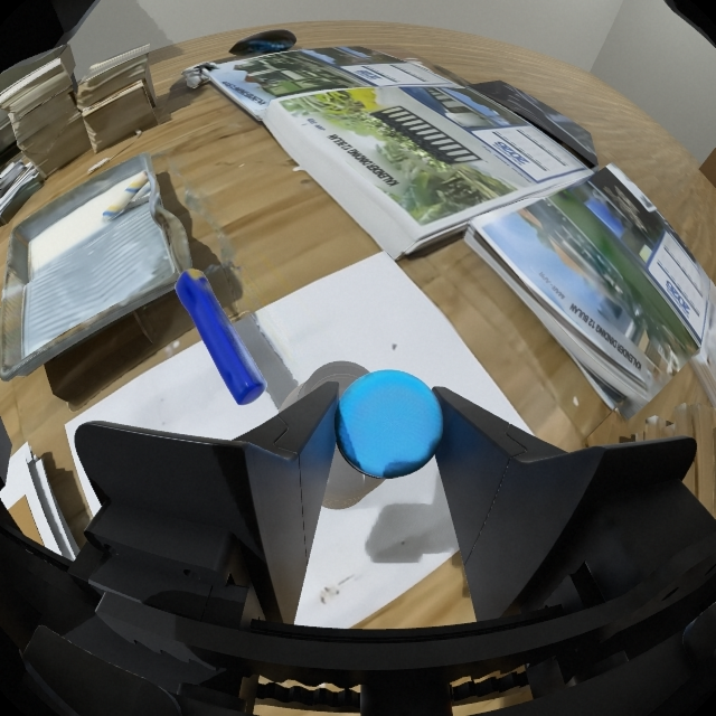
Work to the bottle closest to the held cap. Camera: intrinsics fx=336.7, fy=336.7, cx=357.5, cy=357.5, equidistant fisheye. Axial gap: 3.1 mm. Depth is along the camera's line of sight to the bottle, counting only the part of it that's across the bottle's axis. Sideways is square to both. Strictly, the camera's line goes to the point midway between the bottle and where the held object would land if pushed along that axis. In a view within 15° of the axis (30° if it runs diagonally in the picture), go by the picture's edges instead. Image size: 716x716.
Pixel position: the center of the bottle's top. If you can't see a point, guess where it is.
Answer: (342, 395)
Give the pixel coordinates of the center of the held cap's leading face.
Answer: (384, 429)
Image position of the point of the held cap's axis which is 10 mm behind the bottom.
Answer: (388, 424)
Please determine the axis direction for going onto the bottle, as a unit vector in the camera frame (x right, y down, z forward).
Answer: [-0.11, 0.41, 0.90]
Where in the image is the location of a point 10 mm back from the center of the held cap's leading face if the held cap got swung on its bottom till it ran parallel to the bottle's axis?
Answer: (390, 422)
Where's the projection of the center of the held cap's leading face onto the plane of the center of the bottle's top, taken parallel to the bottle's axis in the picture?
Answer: (382, 431)
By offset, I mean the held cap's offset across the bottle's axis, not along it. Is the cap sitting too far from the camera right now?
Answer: No
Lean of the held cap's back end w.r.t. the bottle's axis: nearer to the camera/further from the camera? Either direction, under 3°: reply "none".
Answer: Nearer
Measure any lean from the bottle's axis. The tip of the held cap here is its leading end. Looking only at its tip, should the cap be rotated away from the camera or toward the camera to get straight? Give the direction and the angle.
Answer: Toward the camera, 6°
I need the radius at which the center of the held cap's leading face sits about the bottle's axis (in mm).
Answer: 17.8 mm
